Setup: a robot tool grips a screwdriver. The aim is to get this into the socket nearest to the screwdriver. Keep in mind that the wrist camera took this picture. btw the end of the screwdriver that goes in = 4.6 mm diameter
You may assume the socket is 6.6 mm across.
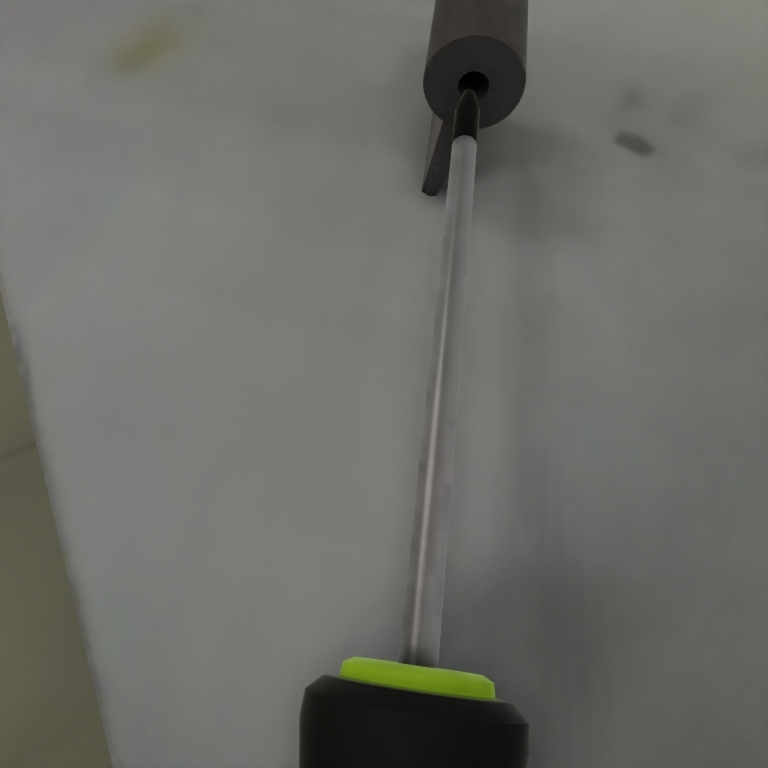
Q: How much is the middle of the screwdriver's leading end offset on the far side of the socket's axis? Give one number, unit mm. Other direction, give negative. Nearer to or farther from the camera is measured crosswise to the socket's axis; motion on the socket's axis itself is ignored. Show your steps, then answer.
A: Leading end at (469, 91), socket at (473, 86)
Gap along the axis ≈ 11.9 mm
Pushed straight in, it lands at (473, 52)
Its miss has a component of 33.5 px to the near side
Scale that way ≈ 4.7 px/mm
Offset = 33.5 / 4.7 = 7.1 mm
Answer: -7.1
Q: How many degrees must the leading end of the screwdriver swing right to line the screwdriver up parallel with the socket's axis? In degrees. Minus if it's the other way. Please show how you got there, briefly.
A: Leading end at (469, 91)
50 mm back along its center line: (449, 307)
If it were straight, that would be at (447, 309)
The difference has a component of 1.6 px right
At about 6.69 px/mm, that's 1.6 / 6.69 = 0.2 mm
Its back end leans asin(0.2 / 50) = 0° that way
Answer: 0
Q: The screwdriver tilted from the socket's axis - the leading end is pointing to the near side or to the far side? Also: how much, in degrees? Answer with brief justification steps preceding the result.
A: If it were straight, the screwdriver would be seen about 35° from end-on
It's seen about 35° from end-on
Its back end leans 35 - 35 = 0°
Answer: 0 degrees
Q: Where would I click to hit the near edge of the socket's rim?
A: (474, 71)
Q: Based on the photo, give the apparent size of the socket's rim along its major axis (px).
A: 31 px
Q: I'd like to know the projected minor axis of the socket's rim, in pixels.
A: 29 px
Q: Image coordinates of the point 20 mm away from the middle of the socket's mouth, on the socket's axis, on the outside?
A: (467, 152)
